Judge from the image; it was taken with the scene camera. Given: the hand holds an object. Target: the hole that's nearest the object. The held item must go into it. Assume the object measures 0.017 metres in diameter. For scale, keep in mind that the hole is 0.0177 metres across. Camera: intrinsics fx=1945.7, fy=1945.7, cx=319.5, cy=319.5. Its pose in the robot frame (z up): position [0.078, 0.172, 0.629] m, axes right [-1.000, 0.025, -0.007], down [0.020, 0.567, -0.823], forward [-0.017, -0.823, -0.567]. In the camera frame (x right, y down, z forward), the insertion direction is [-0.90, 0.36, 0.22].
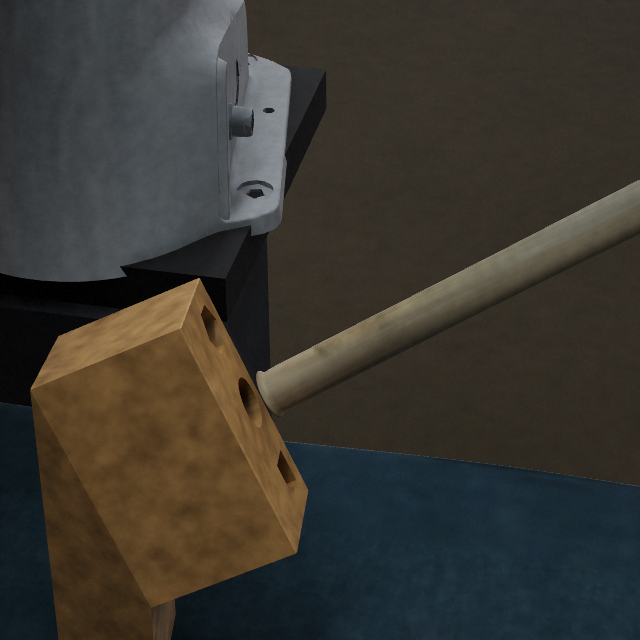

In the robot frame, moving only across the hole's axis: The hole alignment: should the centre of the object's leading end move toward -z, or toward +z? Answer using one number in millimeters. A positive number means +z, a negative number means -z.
0.2
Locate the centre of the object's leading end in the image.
(269,394)
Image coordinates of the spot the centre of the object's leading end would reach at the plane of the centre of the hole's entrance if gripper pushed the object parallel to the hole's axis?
(250,401)
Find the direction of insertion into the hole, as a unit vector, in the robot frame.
[0.91, 0.00, -0.42]
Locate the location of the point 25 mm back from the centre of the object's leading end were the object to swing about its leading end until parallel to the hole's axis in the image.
(338,367)
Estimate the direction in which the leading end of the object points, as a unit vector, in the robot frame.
[0.86, -0.01, -0.52]
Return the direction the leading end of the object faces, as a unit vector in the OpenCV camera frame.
[-0.85, 0.44, 0.28]
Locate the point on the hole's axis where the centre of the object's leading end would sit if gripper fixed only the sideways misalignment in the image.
(269,394)
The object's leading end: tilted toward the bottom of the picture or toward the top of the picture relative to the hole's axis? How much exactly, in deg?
down, 5 deg
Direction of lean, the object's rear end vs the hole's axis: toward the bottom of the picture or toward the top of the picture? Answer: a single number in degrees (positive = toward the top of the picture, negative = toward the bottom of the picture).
5
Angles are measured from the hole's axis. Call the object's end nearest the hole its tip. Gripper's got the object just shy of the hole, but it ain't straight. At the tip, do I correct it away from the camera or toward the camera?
Toward
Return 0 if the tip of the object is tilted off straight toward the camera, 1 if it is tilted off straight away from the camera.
1
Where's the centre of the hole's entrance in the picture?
(250,402)
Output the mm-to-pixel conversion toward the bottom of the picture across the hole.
3.0
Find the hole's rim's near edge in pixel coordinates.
(243,404)
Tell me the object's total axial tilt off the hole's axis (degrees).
6 deg
